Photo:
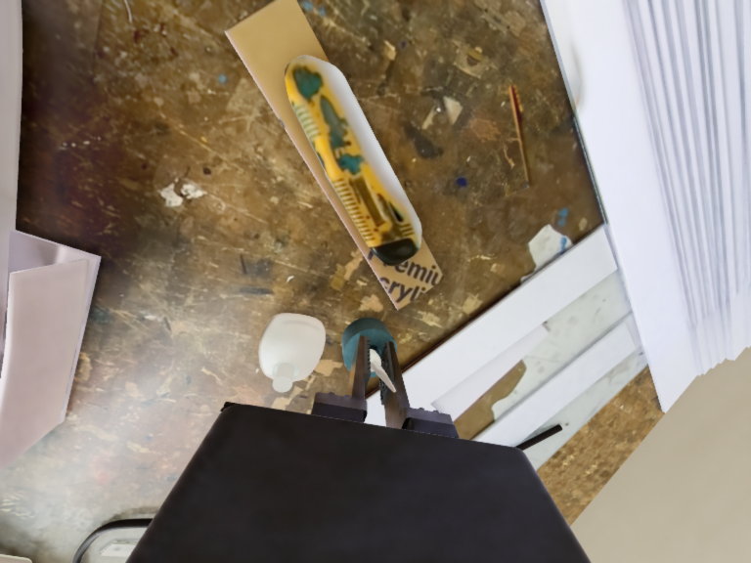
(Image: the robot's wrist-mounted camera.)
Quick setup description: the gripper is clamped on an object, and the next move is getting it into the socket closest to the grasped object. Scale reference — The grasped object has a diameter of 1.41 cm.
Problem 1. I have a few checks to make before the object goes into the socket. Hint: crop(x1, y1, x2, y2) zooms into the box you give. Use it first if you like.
crop(320, 340, 430, 450)
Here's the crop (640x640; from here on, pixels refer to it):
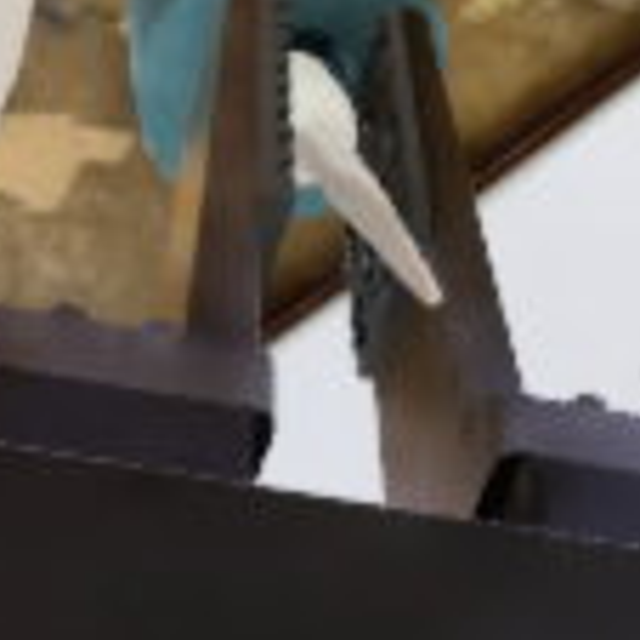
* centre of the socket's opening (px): (296, 82)
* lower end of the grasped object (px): (286, 105)
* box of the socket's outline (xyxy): [237, 29, 354, 135]
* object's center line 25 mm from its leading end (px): (319, 148)
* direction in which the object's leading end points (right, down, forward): [-0.18, 0.09, 0.98]
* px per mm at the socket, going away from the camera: 6.4
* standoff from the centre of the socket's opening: 5.4 mm
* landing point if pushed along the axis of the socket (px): (280, 83)
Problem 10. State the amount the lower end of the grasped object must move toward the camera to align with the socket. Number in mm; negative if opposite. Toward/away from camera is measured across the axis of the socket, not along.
-0.7
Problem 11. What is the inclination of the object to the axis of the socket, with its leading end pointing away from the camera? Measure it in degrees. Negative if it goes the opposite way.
20
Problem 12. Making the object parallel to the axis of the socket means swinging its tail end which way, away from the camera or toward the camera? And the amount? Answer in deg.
20° away
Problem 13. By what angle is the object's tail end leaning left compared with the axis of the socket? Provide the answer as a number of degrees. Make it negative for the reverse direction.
-5
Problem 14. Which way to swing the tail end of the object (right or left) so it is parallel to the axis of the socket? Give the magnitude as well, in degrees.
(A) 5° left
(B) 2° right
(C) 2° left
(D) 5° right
A
